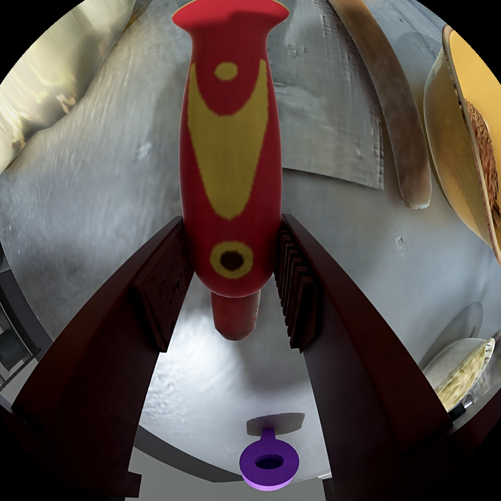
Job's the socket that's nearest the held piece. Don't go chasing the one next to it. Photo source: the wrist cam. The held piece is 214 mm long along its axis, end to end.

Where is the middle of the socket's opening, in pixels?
(269, 461)
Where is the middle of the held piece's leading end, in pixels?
(235, 294)
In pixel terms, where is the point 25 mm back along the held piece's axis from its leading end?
(232, 232)
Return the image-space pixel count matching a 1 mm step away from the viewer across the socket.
0.7
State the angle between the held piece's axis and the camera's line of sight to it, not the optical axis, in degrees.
54.4 degrees
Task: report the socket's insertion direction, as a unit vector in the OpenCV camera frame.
[0.02, 0.97, 0.24]
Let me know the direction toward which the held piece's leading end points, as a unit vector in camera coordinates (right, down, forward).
[0.01, 0.92, 0.40]
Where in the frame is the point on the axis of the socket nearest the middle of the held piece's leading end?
(285, 283)
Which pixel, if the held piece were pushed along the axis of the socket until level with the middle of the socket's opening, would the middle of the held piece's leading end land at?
(250, 469)
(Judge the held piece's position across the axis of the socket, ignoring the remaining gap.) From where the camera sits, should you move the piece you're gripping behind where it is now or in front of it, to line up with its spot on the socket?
Behind
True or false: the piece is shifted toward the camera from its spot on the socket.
True
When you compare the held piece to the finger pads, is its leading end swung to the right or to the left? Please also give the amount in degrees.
right, 0.8 degrees
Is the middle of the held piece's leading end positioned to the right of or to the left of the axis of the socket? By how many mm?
left, 20.2 mm
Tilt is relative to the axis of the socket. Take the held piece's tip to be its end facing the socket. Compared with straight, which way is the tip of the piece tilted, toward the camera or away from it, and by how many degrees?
Away from the camera, 9.9°
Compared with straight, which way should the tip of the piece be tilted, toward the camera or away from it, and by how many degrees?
Toward the camera, 9.9°
